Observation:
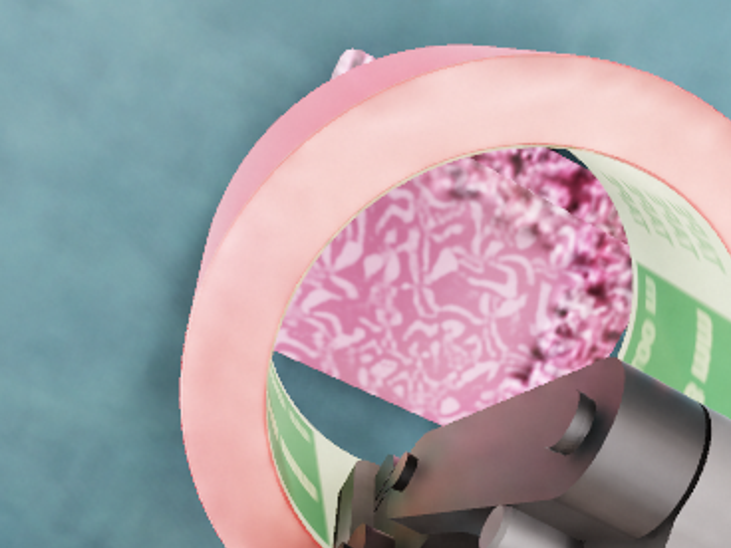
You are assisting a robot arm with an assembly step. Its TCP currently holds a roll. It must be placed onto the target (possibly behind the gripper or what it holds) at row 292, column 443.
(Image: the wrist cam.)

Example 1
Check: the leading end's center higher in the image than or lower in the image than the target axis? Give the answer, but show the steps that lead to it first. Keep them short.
Leading end at [453, 308], target at [443, 292]
Gap along the axis ≈ 19.2 mm
Pushed straight on, it lands at [437, 282]
Its miss has a component of 10.6 px toward the top of the picture
Scale that way ≈ 4.34 px/mm
Offset = 10.6 / 4.34 = 2.4 mm
=> Higher
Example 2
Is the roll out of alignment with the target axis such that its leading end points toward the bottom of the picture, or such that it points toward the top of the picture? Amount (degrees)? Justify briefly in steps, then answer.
Leading end at [453, 308]
30 mm back along its center line: [489, 359]
If it were straight, that would be at [487, 360]
The difference has a component of 0.3 px toward the top of the picture
At about 5.49 px/mm, that's 0.3 / 5.49 = 0.1 mm
Its rear end leans asin(0.1 / 30) = 0° that way
=> 0°
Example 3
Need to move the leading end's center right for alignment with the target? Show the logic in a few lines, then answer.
Leading end at [453, 308], target at [443, 292]
Gap along the axis ≈ 19.2 mm
Pushed straight on, it lands at [437, 282]
Its miss has a component of 6.4 px left
Scale that way ≈ 4.44 px/mm
Offset = 6.4 / 4.44 = 1.4 mm
=> Yes
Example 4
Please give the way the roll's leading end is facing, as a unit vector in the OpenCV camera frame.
[-0.16, -0.35, 0.92]
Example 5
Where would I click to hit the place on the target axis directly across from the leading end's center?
[460, 319]
